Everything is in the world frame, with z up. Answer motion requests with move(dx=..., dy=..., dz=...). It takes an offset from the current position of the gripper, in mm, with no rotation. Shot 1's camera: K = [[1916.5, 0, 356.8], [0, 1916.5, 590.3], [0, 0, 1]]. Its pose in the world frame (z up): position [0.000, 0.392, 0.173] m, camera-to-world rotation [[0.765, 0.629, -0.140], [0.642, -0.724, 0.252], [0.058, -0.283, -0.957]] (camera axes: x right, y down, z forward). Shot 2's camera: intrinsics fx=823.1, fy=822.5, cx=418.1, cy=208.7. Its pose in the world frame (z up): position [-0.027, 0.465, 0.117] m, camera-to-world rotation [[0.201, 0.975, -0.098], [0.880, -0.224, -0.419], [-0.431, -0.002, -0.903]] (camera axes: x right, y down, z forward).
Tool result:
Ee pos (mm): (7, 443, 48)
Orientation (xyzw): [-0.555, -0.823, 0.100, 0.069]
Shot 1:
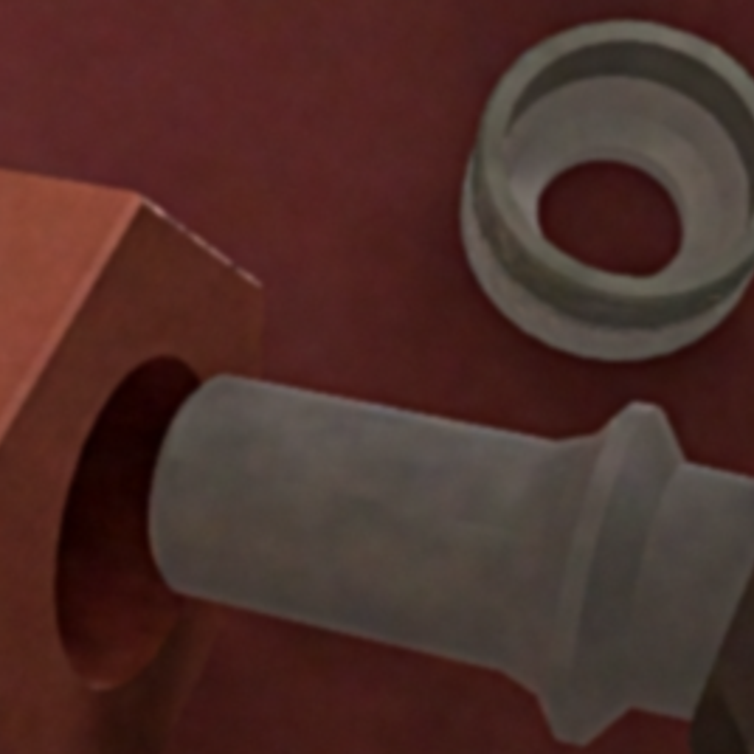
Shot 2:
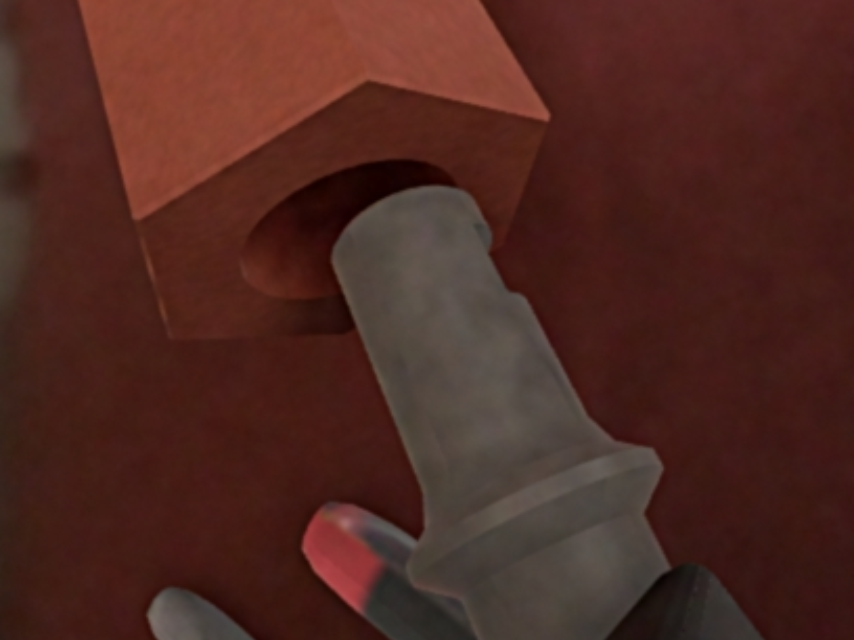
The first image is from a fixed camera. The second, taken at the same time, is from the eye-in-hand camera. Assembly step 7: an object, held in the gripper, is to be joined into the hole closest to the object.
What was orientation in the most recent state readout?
[-0.555, -0.823, 0.100, 0.069]
